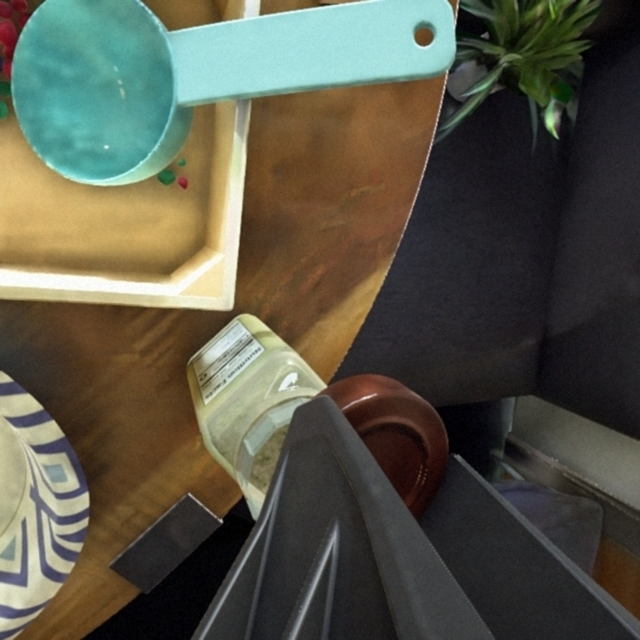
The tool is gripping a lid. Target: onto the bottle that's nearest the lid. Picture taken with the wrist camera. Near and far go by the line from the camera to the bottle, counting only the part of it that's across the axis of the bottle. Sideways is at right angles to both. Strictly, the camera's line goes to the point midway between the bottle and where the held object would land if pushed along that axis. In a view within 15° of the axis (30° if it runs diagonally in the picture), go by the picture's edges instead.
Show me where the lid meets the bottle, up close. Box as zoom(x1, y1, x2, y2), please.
zoom(150, 260, 530, 640)
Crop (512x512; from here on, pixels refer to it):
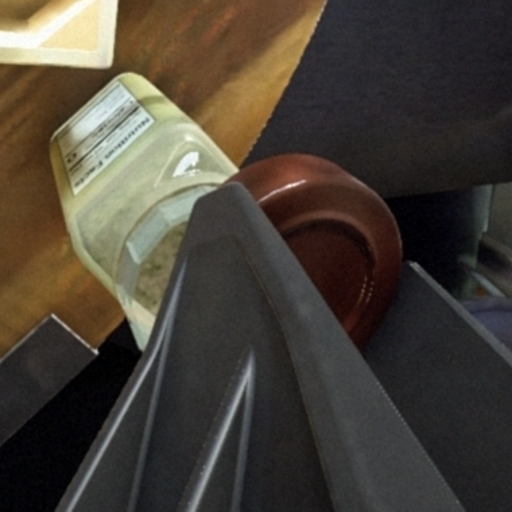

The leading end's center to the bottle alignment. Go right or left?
Left

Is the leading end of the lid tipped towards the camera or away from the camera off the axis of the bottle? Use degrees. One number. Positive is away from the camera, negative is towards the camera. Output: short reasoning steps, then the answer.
Leading end at x=277, y=257
10 mm back along its center line: x=301, y=284
If it were straight, that would be at x=299, y=282
The difference has a component of 2.9 px away from the camera
At about 4.3 px/mm, that's 2.9 / 4.3 = 0.7 mm
Its tail end leans asin(0.7 / 10) = 4° that way, so its leading end points towards the camera
Answer: -4

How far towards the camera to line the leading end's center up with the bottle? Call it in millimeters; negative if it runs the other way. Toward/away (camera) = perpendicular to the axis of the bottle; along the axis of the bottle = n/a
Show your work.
Leading end at x=277, y=257, bottle at x=216, y=288
Gap along the axis ≈ 6.6 mm
Pushed straight on, it lands at x=264, y=243
Its miss has a component of 4.6 px towards the camera
Scale that way ≈ 3.96 px/mm
Offset = 4.6 / 3.96 = 1.2 mm
Answer: -1.2

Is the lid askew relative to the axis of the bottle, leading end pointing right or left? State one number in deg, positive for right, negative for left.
0
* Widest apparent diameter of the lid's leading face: 223 px
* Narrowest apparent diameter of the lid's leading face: 171 px
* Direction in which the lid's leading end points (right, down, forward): [-0.39, -0.24, 0.89]
